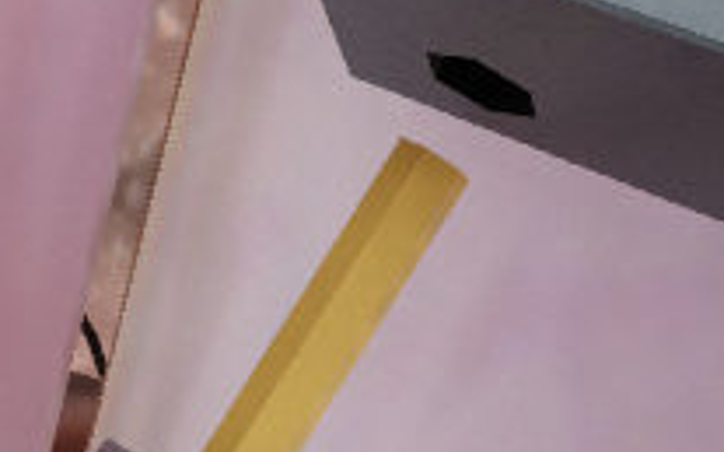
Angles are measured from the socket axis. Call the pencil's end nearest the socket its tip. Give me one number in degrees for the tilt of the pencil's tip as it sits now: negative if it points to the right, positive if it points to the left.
-4.7°
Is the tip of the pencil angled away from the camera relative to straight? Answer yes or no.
no
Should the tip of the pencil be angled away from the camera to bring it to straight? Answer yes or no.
yes
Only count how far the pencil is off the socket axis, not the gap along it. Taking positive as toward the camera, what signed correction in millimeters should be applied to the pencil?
+3 mm
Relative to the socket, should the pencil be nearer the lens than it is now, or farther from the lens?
Nearer
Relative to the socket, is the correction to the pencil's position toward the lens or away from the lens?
Toward the lens
